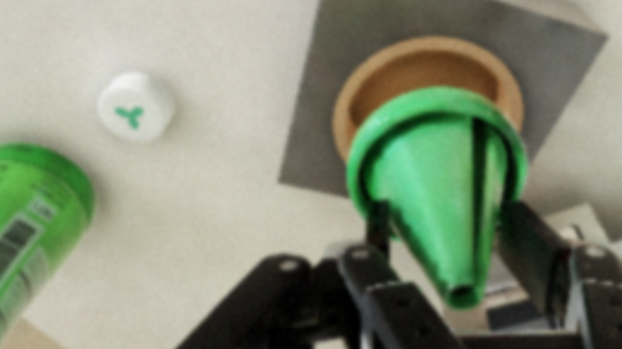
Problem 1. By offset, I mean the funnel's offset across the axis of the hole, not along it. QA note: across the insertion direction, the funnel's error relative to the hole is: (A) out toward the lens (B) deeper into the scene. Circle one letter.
B

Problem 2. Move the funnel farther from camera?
No

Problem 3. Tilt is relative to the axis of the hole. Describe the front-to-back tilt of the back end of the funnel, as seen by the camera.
Leaning toward the camera
